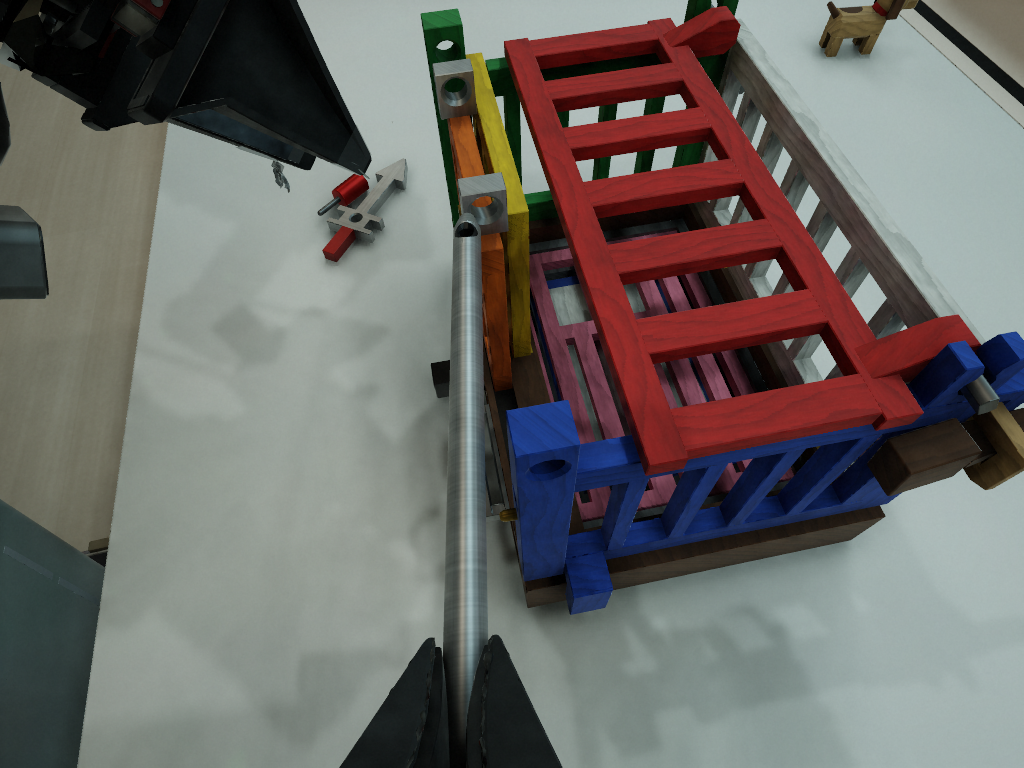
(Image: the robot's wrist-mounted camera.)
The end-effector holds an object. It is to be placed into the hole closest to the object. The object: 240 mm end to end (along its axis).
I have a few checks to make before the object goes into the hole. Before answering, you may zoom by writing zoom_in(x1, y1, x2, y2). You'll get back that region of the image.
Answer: zoom_in(360, 160, 500, 300)
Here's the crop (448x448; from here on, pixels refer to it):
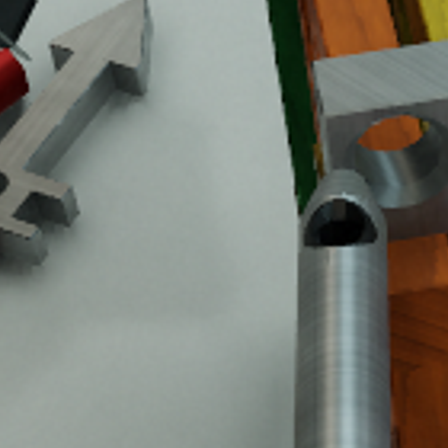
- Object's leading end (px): (343, 187)
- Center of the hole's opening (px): (400, 161)
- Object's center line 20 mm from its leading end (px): (342, 334)

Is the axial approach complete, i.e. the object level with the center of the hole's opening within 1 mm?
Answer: No
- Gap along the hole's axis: 7.4 mm
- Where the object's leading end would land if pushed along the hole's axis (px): (331, 134)

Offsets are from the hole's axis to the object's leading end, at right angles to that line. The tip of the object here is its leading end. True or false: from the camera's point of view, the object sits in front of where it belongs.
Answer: True

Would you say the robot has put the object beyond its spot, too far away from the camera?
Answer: No

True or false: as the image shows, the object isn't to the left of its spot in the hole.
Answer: False

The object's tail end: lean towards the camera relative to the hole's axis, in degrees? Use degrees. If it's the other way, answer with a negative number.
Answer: 5.4
